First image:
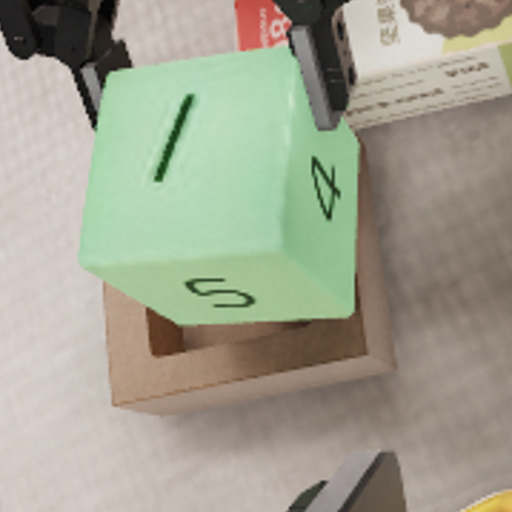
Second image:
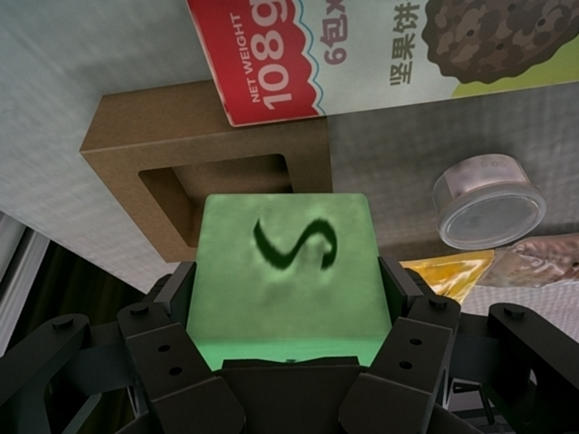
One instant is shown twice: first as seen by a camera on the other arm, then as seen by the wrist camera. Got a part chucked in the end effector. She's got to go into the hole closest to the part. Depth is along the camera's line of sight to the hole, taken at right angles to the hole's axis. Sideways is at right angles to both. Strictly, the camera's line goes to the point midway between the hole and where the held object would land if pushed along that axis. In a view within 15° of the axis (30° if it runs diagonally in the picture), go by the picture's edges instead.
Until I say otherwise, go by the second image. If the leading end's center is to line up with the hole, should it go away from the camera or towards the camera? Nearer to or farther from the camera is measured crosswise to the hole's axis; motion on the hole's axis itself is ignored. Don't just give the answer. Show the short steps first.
The second image: leading end at (287, 240), hole at (229, 207)
The first image: leading end at (267, 232), hole at (218, 257)
Let g be the gap along the axis, d the offset away from the second image's camera, and s the offset to the right in the second image
s ≈ 30.9 mm
In the second image it looks 14.0 mm out along the axis: 0.79 g + 0.62 d - 0.06 s = 14.0
In the first image it looks -17.0 mm across the axis (down is positive): 0.89 d - 0.45 s = -17.0
Solving: g = 22.8 mm, d = -3.5 mm
So: Away
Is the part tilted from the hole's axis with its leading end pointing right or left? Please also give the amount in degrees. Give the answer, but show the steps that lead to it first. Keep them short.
Leading end at (287, 240)
50 mm back along its center line: (290, 333)
If it were straight, that would be at (291, 337)
The difference has a component of 1.8 px left
At about 2.35 px/mm, that's 1.8 / 2.35 = 0.8 mm
Its rear end leans asin(0.8 / 50) = 1° that way, so its leading end points right
So: Right, 1 degree
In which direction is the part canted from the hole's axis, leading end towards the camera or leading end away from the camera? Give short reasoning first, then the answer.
If it were straight, the part would be seen about 56° from end-on
It's seen about 52° from end-on
Its rear end leans 56 - 52 = 4° towards the camera, so its leading end points away from the camera
So: Away
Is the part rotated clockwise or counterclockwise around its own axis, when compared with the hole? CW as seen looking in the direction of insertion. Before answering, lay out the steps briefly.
Across its leading end, its midline runs from (216, 240) to (358, 239)
Matched to the hole, that would run from (218, 247) to (359, 232)
So it's rolled about 9° clockwise
So: Clockwise
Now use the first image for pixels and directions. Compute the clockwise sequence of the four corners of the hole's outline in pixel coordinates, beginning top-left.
(137, 196), (294, 155), (313, 324), (147, 360)
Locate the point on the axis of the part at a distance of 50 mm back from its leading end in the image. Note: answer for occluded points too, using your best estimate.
(208, 177)
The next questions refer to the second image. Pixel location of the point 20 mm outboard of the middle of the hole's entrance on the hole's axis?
(227, 238)
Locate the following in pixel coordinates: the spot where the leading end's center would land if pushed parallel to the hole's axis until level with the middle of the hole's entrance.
(286, 204)
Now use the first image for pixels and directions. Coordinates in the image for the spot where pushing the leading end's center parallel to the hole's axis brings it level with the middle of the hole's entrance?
(289, 248)
